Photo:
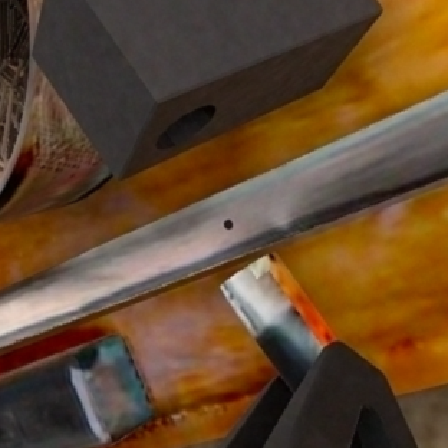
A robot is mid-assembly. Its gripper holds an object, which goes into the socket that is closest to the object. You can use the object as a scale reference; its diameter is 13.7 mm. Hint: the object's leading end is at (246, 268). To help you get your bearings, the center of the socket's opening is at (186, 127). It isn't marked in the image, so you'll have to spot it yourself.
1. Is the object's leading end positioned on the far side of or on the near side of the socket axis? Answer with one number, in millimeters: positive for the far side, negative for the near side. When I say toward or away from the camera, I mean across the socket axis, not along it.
4

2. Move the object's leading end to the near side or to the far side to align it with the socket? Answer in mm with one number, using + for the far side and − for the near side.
-4
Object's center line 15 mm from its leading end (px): (289, 330)
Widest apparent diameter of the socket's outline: 72 px
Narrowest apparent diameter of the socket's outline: 22 px
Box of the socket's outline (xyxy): [155, 105, 216, 149]
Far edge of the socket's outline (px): (191, 136)
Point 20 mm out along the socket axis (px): (243, 209)
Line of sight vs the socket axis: 73°
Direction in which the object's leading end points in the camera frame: [-0.57, -0.82, 0.08]
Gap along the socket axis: 29 mm
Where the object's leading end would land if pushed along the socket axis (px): (164, 150)
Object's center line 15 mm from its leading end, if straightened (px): (289, 330)
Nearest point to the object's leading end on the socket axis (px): (270, 249)
